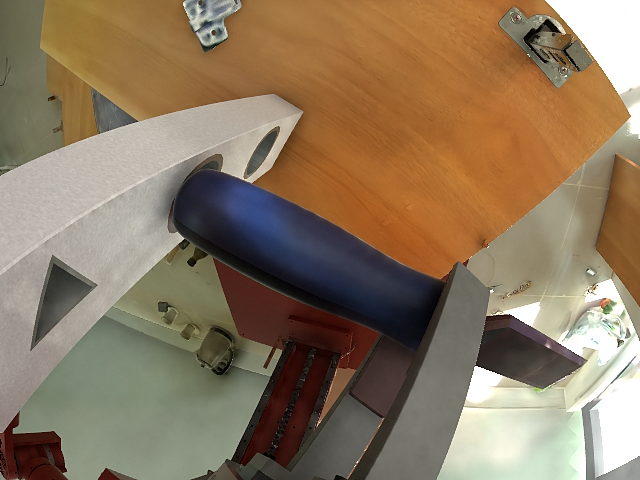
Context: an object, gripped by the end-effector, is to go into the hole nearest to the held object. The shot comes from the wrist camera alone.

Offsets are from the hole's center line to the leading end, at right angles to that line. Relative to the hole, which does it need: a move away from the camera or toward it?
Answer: away
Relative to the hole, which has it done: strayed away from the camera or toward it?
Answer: toward
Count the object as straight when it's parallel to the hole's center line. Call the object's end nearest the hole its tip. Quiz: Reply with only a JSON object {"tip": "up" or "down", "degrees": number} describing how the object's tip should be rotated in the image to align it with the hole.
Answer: {"tip": "up", "degrees": 7}
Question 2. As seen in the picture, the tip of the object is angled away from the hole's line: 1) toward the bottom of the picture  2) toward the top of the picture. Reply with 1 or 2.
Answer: 1
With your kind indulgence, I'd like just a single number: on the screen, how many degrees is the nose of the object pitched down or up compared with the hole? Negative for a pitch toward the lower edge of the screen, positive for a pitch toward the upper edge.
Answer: -7°
